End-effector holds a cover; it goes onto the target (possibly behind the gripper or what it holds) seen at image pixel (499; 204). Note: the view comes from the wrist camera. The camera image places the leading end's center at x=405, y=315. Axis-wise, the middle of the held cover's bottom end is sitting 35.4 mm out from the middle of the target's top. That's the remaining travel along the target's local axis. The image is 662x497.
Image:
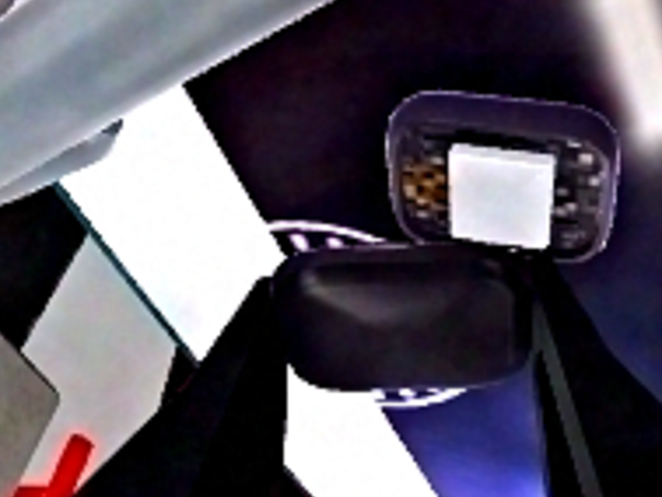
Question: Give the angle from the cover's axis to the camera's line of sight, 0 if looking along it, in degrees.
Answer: 51
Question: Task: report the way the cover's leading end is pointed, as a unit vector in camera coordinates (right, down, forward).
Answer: [0.01, -0.65, 0.76]
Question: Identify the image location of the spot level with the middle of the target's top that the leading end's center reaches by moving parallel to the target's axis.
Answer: x=448, y=170
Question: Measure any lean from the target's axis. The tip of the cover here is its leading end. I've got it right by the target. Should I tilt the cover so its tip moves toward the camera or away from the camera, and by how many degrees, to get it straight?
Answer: Tip toward the camera, 4°
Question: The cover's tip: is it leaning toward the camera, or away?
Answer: away
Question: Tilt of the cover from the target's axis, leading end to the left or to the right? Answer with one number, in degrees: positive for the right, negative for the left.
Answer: -13
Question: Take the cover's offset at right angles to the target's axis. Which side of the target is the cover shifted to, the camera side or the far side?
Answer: The camera side, 5.6 mm.
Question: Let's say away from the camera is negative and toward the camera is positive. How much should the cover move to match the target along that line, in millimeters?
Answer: -5.6 mm
